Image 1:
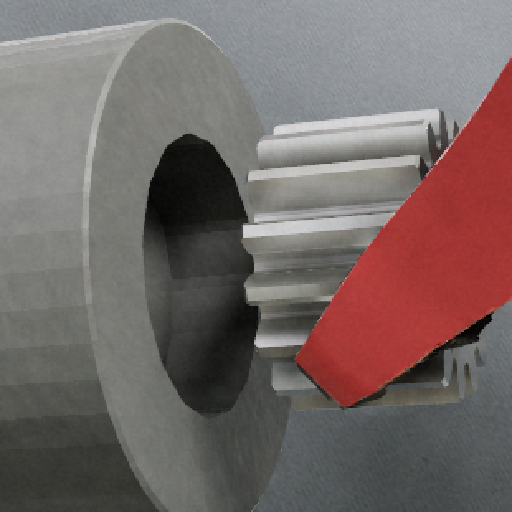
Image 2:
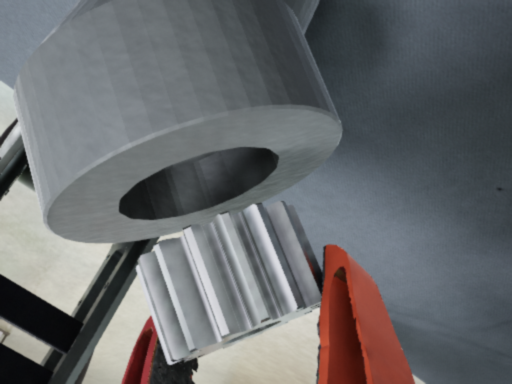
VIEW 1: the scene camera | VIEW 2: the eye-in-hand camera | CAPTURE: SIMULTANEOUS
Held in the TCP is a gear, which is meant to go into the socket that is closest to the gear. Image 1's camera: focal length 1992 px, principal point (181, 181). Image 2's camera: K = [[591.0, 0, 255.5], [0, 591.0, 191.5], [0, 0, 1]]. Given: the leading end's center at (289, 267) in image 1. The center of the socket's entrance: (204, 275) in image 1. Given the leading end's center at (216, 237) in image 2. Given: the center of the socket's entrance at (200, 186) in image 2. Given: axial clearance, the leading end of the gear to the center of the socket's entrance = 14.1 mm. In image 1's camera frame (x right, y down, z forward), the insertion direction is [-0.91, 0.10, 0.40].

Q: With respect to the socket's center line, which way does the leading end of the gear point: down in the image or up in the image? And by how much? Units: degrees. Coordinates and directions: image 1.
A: up, 1 deg
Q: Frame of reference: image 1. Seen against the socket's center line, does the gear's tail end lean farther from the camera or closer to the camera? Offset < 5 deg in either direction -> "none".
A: none
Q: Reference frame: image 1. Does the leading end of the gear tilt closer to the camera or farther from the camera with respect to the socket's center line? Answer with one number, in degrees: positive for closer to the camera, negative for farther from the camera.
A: +2
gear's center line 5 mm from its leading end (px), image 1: (321, 264)
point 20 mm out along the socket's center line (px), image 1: (327, 264)
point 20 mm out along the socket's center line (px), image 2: (224, 258)
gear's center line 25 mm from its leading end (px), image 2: (251, 331)
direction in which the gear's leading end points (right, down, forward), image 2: [-0.36, -0.89, 0.27]
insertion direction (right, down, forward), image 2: [-0.33, -0.90, 0.28]
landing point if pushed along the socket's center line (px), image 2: (199, 187)
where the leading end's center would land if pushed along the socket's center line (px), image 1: (202, 275)
